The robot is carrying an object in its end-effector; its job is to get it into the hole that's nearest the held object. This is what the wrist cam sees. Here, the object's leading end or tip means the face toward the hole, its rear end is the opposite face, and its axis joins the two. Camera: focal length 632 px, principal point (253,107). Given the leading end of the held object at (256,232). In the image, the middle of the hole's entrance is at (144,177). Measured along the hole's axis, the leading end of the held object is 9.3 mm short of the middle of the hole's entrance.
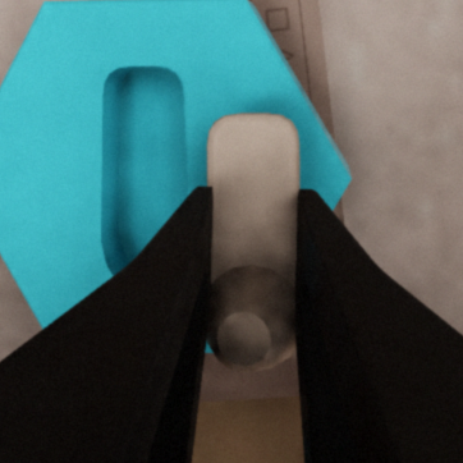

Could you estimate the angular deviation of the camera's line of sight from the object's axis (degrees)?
13
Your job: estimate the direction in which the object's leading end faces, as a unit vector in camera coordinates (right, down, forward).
[0.12, 0.00, 0.99]
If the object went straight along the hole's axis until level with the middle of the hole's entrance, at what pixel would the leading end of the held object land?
(262,221)
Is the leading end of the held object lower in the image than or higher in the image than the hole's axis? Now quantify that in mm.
9 mm lower
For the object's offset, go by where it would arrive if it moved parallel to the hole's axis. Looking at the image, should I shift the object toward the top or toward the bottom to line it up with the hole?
Shift it toward the top of the image.
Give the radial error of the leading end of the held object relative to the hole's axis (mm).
27
